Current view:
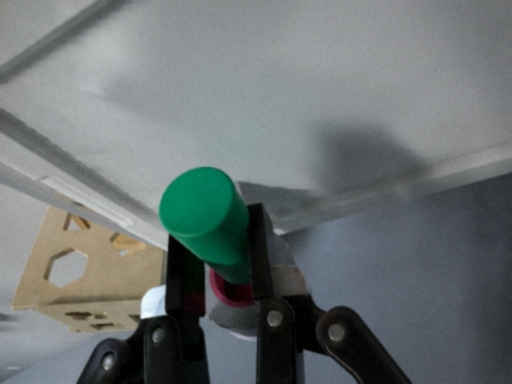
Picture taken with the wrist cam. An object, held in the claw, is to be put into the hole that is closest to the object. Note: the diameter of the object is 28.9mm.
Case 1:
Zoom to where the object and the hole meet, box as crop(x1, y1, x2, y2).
crop(160, 160, 370, 370)
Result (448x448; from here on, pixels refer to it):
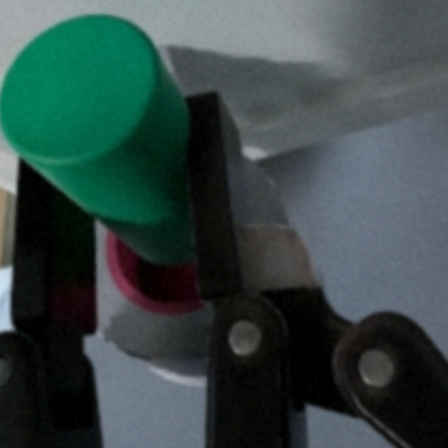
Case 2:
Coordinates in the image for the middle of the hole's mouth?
(175, 238)
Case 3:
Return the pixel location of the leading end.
(177, 207)
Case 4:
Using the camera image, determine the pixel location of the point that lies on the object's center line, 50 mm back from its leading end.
(101, 114)
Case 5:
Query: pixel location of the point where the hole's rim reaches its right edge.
(237, 234)
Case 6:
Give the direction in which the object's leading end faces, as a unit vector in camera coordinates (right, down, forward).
[0.24, 0.51, 0.82]
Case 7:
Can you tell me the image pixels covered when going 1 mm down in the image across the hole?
4.0
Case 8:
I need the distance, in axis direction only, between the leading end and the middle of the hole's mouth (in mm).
4.3 mm
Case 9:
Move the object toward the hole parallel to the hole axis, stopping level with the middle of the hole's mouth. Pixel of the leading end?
(181, 213)
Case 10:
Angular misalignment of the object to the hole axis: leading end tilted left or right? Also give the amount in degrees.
right, 3°
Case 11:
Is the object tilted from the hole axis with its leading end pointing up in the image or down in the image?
up
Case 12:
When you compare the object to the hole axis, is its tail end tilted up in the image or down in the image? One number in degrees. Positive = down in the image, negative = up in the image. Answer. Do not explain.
+2
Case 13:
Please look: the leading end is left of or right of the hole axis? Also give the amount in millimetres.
right, 1.3 mm
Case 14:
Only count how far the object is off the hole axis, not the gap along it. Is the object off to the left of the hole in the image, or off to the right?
It's off to the right.
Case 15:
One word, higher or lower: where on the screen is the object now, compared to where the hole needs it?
higher
